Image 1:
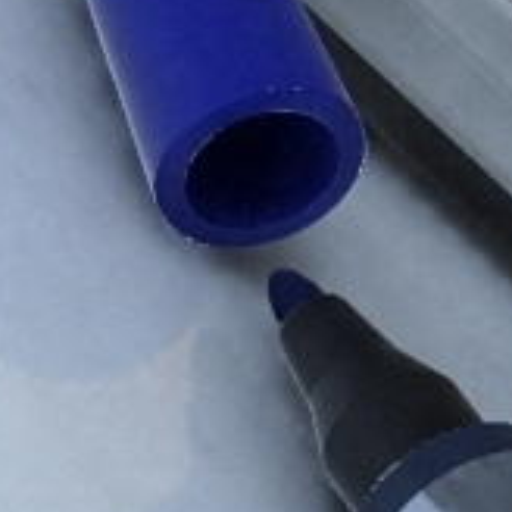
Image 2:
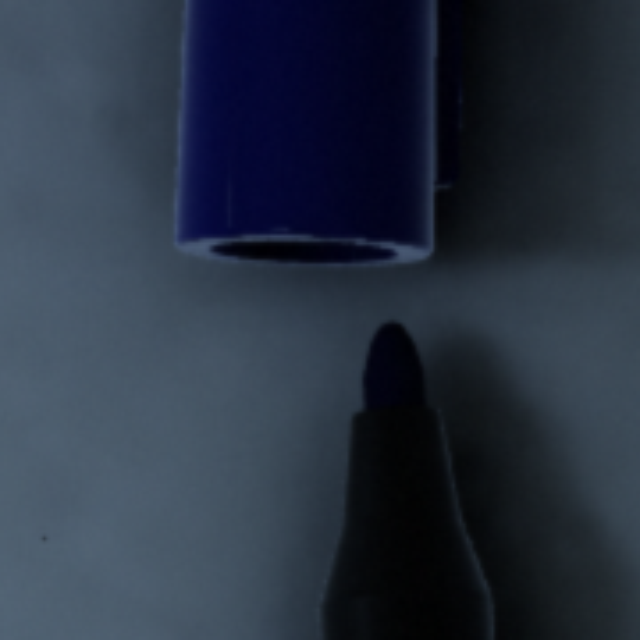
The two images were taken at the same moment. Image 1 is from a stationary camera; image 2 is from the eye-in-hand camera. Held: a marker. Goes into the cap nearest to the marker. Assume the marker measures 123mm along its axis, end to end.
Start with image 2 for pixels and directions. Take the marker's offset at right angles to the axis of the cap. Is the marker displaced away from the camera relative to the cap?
Yes
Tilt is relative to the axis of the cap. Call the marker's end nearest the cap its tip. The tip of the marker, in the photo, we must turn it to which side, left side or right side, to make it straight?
right
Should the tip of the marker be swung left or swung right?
It should be swung right.
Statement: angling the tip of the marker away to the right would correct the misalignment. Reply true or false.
true
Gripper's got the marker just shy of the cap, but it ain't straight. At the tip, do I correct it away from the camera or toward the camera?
Toward
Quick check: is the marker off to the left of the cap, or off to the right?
It's off to the right.
